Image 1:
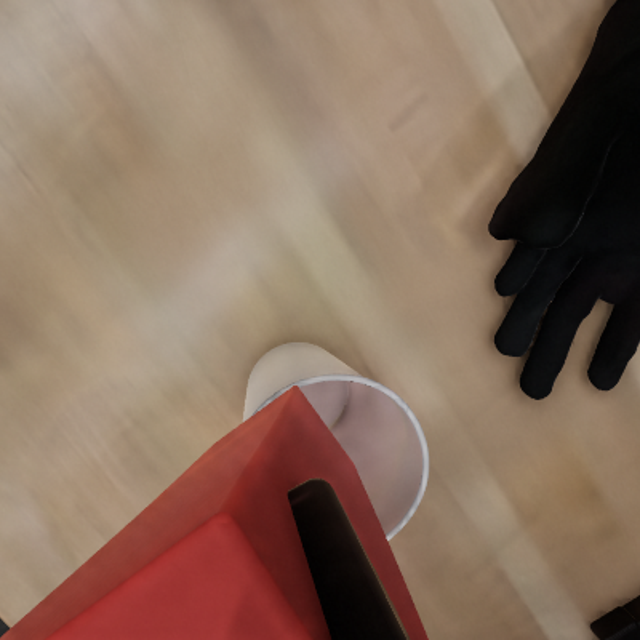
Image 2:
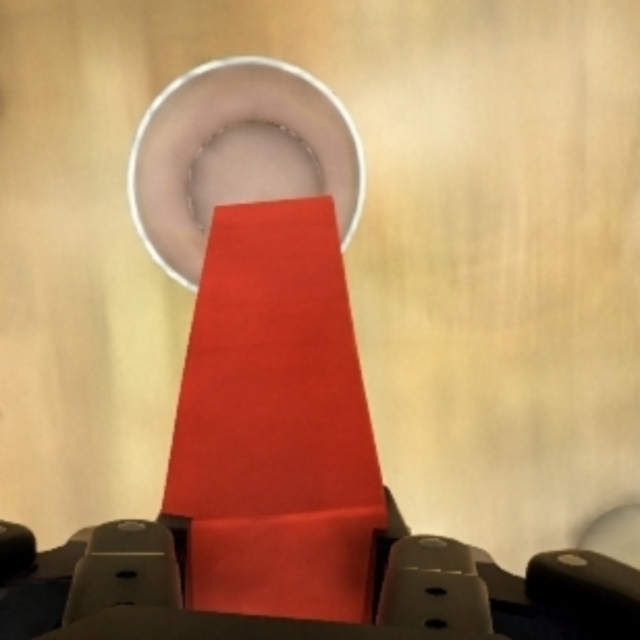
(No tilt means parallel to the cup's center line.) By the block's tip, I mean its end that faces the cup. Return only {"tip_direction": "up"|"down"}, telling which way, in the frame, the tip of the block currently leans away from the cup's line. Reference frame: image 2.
{"tip_direction": "up"}
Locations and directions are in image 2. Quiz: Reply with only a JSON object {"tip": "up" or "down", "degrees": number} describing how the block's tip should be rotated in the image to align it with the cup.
{"tip": "down", "degrees": 20}
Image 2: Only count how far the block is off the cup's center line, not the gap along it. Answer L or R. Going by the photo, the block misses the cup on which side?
R
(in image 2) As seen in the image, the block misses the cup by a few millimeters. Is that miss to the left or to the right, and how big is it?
To the right, 10.4 mm
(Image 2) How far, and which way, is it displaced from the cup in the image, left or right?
10.4 mm right
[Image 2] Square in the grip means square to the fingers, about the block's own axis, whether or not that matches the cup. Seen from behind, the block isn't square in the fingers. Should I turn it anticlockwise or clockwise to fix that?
clockwise
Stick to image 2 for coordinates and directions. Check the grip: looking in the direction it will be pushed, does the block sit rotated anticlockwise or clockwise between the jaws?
It sits rotated anticlockwise between the jaws.
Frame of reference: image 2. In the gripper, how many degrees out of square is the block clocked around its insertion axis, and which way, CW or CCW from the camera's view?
8° CCW
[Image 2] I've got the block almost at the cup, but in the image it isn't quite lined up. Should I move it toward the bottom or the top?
top
